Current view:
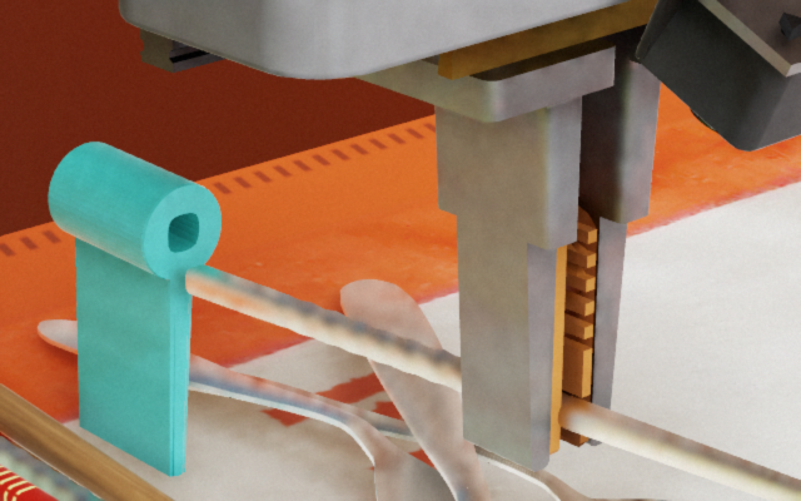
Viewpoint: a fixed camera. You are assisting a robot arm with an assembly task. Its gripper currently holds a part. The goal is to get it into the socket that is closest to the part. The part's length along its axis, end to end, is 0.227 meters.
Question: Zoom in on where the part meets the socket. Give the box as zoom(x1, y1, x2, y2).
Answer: zoom(100, 180, 280, 360)
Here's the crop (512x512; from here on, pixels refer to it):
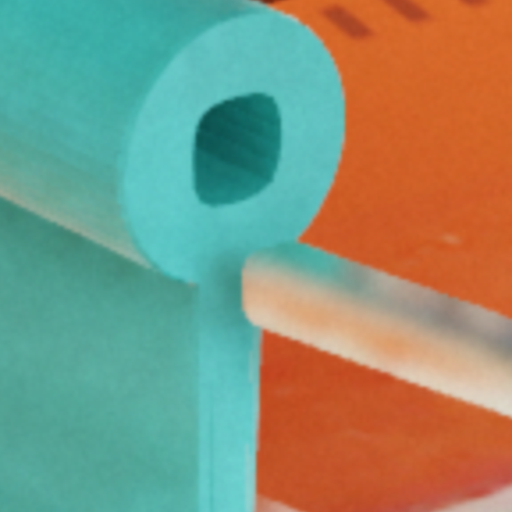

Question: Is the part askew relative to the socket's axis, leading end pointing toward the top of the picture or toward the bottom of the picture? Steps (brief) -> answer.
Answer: Leading end at [268, 280]
10 mm back along its center line: [367, 316]
If it were straight, that would be at [368, 328]
The difference has a component of 10.5 px toward the top of the picture
At about 15.96 px/mm, that's 10.5 / 15.96 = 0.7 mm
Its tail end leans asin(0.7 / 10) = 4° that way, so its leading end points toward the bottom of the picture
Answer: Down

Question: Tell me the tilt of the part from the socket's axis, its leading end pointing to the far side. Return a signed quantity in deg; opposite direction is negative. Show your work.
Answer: Leading end at [268, 280]
10 mm back along its center line: [367, 316]
If it were straight, that would be at [368, 328]
The difference has a component of 5.8 px to the near side
At about 11.25 px/mm, that's 5.8 / 11.25 = 0.5 mm
Its tail end leans asin(0.5 / 10) = 3° that way, so its leading end points to the far side
Answer: 3

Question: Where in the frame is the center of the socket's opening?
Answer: [236, 149]

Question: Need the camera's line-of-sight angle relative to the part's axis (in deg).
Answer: 41°

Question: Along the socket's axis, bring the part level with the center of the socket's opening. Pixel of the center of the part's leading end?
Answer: [215, 254]
